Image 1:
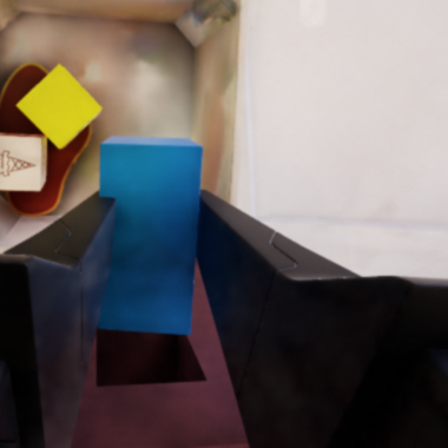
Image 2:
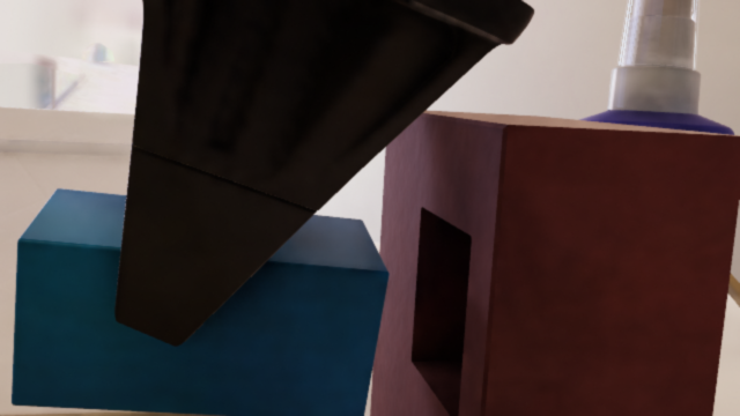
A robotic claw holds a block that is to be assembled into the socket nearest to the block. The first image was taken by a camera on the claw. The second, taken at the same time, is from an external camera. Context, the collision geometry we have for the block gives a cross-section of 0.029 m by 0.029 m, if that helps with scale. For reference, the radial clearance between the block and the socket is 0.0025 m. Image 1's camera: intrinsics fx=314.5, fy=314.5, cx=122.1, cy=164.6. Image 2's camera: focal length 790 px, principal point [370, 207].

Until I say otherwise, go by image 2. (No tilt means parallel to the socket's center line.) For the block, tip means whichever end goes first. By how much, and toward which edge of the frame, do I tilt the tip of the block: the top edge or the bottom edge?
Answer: 4.3° toward the top edge

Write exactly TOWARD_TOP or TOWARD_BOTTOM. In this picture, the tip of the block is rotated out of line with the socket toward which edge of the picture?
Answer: TOWARD_BOTTOM

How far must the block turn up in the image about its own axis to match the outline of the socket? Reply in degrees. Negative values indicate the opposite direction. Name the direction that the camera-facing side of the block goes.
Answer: +8.6

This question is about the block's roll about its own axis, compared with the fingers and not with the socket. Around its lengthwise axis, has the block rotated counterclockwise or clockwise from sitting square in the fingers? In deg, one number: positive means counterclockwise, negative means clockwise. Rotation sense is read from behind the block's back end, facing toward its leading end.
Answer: -2.7

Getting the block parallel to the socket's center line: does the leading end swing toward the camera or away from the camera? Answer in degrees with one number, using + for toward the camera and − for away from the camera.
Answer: +1.1

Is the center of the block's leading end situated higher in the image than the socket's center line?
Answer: no

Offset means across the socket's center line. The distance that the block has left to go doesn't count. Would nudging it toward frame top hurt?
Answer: No

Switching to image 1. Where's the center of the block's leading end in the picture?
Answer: [143, 304]

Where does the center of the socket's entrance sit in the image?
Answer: [144, 346]

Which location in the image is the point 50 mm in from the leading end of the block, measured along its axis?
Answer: [149, 167]

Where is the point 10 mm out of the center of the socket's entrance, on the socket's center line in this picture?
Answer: [144, 319]

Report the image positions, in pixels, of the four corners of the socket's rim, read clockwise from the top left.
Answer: [96, 320], [178, 317], [207, 380], [96, 386]

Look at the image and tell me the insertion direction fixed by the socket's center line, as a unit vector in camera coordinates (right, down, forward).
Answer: [-0.01, 1.00, 0.09]

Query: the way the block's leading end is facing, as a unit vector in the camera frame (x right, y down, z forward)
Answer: [-0.02, 0.99, 0.17]

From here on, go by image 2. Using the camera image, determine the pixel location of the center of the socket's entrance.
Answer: [437, 306]

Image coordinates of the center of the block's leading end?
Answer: [363, 314]

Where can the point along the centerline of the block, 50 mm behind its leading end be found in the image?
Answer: [87, 293]

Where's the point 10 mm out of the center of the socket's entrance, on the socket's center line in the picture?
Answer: [387, 306]

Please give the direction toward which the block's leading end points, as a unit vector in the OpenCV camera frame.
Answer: [0.97, 0.10, 0.20]

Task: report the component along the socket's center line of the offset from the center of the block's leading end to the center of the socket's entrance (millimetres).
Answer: 14.5 mm

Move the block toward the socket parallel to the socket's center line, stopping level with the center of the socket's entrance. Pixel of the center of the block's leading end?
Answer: [437, 314]

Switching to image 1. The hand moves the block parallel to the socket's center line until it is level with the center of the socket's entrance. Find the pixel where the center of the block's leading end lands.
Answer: [142, 343]

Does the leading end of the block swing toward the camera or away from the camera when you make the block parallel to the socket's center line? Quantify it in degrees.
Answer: toward, 4.3 deg

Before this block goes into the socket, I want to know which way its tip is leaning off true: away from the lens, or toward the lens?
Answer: Away from the lens
